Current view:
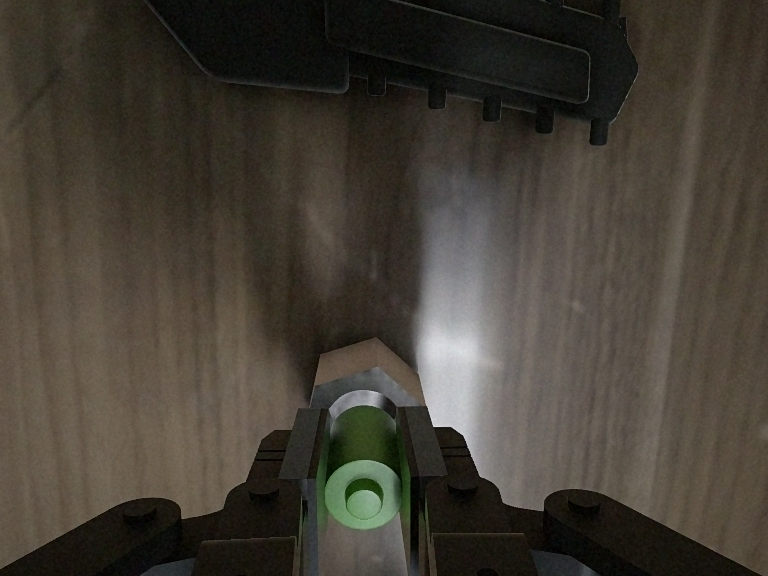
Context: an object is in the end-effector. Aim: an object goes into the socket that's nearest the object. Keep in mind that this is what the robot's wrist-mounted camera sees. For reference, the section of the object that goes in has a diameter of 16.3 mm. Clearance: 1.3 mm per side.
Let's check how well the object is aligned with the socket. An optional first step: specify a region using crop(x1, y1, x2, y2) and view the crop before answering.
crop(280, 370, 450, 540)
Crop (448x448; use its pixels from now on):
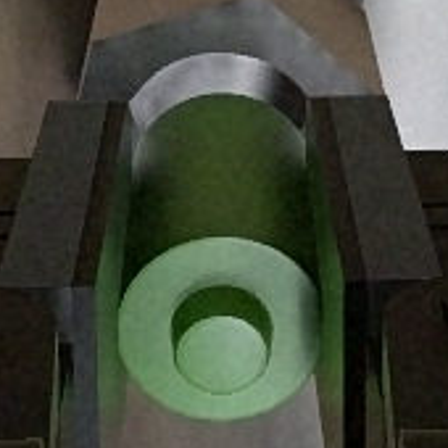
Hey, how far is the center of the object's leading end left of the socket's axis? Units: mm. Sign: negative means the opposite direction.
-0.2
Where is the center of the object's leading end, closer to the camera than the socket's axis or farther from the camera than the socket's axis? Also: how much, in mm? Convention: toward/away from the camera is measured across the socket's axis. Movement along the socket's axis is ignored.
0.4 mm farther
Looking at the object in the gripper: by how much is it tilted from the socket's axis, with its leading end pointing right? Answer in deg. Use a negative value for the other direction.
0
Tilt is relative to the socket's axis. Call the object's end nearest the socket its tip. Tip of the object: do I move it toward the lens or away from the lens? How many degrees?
Away from the lens, 5°
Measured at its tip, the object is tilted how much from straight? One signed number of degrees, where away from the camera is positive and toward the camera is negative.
-5°
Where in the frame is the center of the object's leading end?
[221, 173]
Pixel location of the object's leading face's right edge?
[311, 172]
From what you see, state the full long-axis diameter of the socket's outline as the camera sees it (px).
207
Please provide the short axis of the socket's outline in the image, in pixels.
192
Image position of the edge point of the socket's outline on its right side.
[323, 150]
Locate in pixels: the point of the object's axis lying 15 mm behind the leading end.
[221, 263]
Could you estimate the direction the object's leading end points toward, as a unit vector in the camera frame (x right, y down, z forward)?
[-0.03, -0.29, 0.96]
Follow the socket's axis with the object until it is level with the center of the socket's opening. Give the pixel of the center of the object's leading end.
[221, 155]
